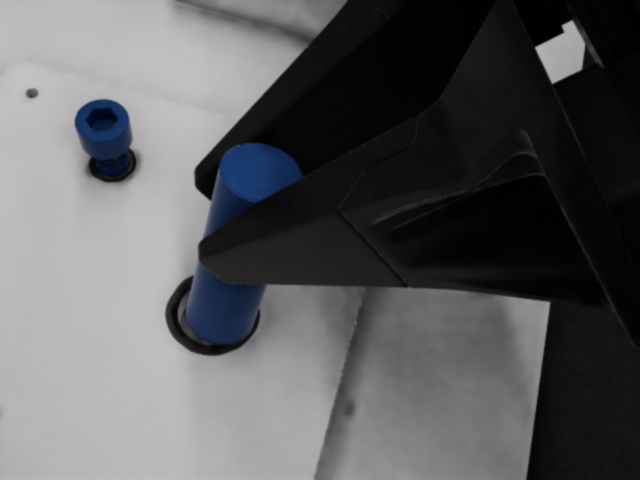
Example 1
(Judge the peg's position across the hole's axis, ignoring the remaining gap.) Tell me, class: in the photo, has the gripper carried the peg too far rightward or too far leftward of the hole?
It has carried it too far rightward.
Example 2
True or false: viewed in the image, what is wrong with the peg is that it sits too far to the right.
True
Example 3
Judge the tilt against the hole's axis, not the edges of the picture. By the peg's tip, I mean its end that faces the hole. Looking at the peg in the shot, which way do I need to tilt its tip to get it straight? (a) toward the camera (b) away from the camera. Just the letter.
b
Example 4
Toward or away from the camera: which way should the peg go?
Away from the camera
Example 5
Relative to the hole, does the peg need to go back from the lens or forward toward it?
Back from the lens, 2.7 mm.
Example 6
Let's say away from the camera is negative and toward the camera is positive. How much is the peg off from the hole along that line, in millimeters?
+2.7 mm
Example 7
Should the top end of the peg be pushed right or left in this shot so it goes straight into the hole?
Left.
